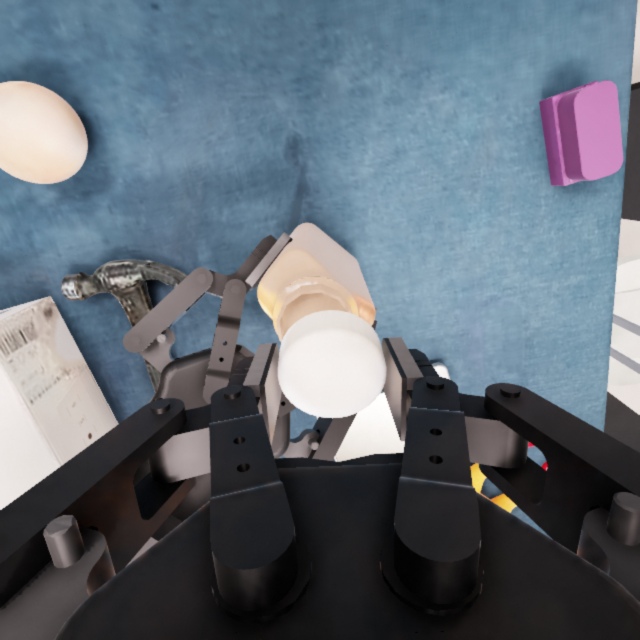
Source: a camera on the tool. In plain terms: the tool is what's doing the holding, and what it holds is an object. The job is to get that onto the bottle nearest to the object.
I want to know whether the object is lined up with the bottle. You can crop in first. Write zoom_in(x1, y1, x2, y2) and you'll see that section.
zoom_in(250, 270, 420, 440)
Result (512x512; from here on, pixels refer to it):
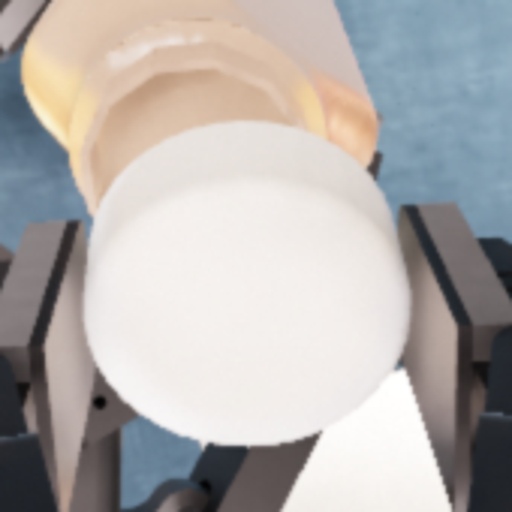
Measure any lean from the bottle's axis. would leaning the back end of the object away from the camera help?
no
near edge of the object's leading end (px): (247, 118)
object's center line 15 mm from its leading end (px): (247, 324)
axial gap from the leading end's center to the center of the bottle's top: 24.2 mm
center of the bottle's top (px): (196, 171)
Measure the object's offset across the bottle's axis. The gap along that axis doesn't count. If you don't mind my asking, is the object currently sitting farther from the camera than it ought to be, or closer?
farther
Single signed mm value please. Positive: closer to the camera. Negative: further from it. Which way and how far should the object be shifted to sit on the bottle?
2.8
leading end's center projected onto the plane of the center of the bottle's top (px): (241, 188)
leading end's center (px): (244, 254)
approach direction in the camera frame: [0.01, -0.33, 0.94]
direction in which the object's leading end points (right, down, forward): [-0.01, -0.50, 0.87]
